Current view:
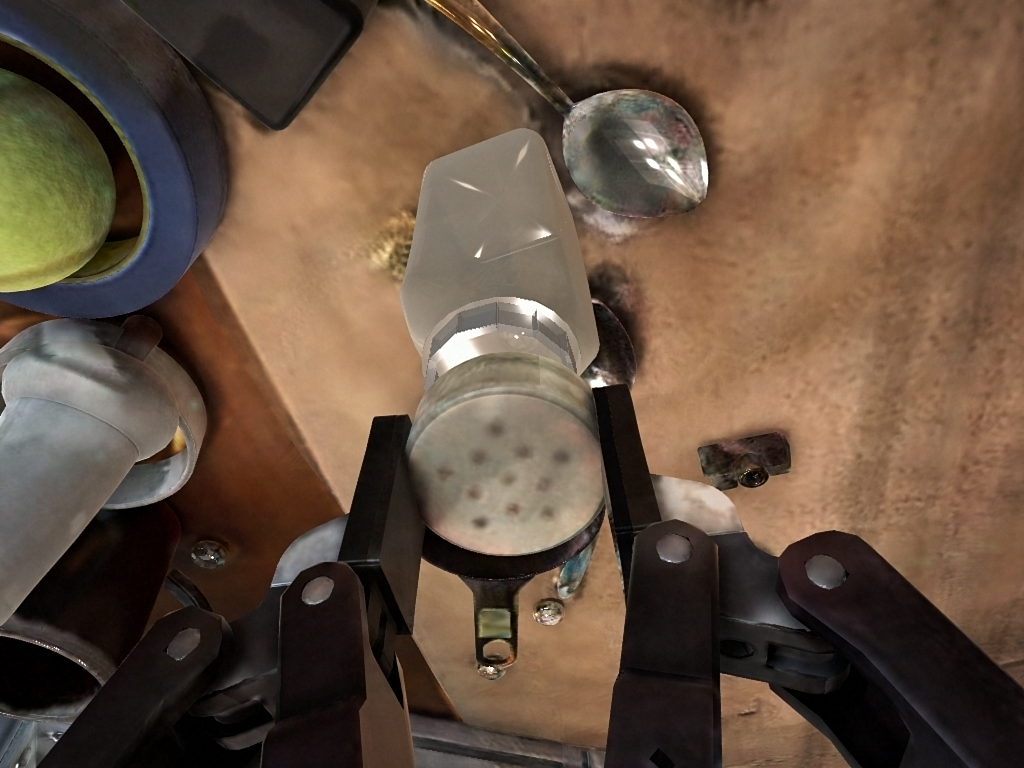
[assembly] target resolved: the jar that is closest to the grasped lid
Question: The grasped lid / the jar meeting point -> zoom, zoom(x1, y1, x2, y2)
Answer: zoom(380, 250, 670, 540)
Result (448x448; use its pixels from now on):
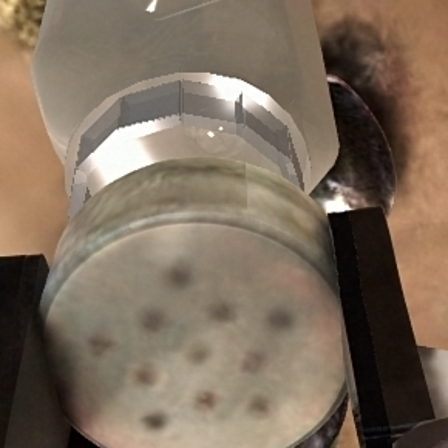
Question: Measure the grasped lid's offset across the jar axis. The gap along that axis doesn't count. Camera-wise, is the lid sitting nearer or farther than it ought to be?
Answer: farther
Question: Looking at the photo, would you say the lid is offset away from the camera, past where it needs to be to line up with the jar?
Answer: Yes
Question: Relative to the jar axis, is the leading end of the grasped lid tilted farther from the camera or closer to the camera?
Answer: Farther
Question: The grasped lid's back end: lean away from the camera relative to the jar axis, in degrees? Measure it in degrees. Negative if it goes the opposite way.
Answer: -9
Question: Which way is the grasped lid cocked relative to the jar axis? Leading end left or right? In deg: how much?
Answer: Right, 2°
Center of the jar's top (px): x=186, y=213
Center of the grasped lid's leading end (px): x=200, y=284
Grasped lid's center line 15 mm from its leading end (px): x=196, y=352
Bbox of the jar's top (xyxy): [67, 114, 304, 299]
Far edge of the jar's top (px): x=187, y=299
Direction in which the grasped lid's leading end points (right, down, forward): [0.03, -0.50, 0.87]
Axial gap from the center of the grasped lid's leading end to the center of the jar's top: 14.8 mm
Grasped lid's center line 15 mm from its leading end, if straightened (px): x=200, y=365
